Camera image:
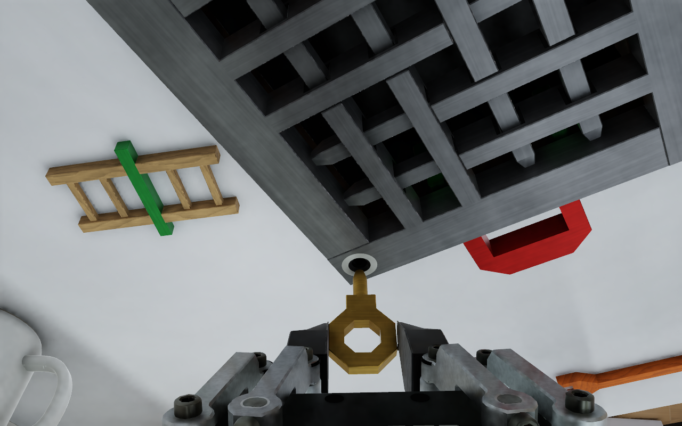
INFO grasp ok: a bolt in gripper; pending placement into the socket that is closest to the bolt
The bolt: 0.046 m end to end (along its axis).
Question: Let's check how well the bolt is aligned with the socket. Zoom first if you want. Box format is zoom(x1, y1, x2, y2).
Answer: zoom(300, 240, 420, 360)
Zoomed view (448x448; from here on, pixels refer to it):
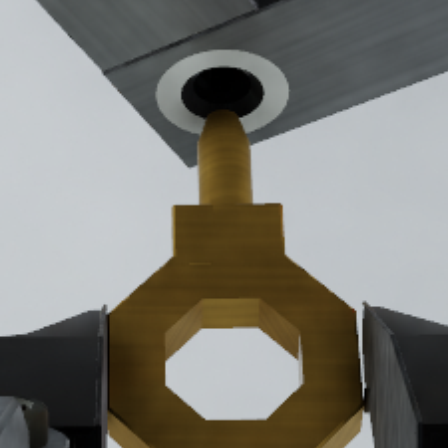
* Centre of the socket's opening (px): (222, 93)
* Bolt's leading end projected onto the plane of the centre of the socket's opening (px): (222, 112)
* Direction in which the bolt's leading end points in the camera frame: [-0.01, -0.75, 0.67]
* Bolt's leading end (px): (222, 117)
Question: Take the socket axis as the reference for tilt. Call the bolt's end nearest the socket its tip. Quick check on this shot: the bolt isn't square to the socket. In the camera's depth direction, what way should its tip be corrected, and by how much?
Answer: Away from the camera, 4°
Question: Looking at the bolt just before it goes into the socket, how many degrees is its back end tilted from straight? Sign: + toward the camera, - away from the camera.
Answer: -4°
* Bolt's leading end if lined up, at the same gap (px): (222, 99)
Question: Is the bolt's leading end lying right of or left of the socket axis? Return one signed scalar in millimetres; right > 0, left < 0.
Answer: 0
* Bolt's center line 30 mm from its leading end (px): (232, 351)
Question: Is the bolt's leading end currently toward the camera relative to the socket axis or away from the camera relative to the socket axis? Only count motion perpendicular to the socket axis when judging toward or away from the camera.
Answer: Away
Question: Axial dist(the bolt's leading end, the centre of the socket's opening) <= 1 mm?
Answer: Yes
